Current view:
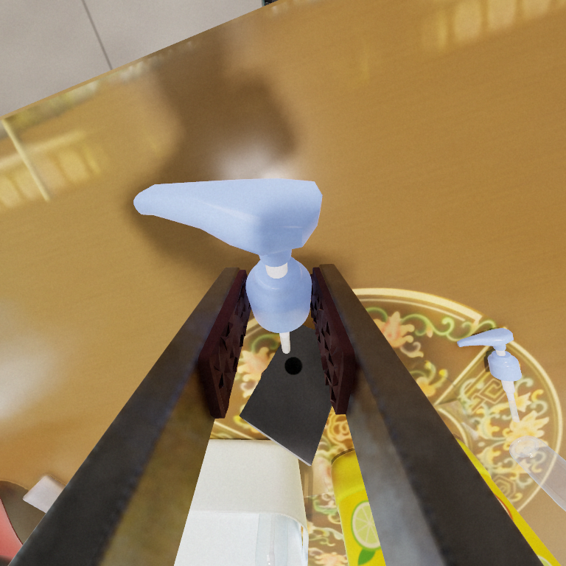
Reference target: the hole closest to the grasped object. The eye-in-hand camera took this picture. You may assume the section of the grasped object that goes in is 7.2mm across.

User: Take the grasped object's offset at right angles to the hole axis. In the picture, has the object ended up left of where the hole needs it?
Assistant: Yes

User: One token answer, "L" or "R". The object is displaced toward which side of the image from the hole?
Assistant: L

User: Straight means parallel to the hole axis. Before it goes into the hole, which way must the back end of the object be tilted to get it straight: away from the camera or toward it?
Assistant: The back end must be tilted 8.7° away from the camera.

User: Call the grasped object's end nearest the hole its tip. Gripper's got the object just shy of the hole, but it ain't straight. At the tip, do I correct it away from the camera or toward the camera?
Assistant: Toward

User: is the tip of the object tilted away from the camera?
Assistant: yes
